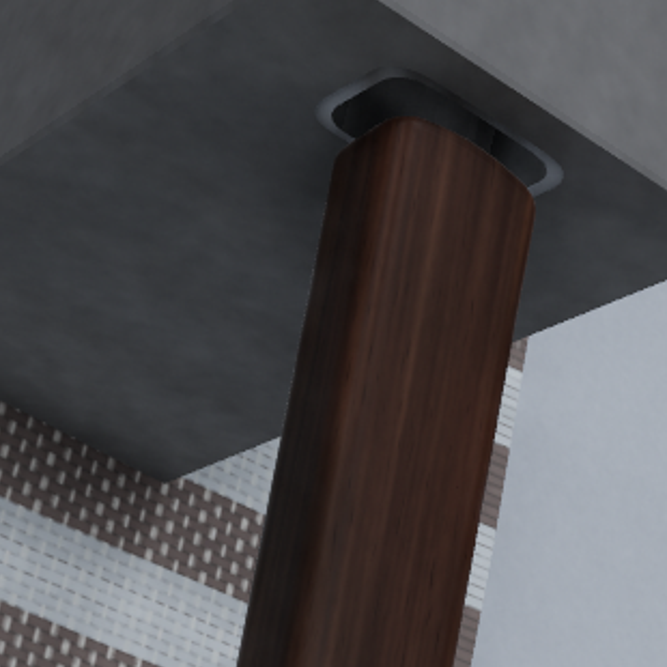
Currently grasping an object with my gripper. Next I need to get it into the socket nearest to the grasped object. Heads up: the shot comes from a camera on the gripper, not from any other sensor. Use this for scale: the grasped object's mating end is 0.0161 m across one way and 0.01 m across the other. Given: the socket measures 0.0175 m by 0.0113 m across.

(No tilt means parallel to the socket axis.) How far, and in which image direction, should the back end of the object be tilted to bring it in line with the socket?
2° to the left

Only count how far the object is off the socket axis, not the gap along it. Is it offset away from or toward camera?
Toward

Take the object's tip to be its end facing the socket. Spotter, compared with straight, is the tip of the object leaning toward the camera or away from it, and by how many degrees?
Away from the camera, 4°

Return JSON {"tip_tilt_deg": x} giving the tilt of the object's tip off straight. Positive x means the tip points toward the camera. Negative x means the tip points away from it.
{"tip_tilt_deg": -4}

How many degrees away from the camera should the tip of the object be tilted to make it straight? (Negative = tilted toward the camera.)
-4°
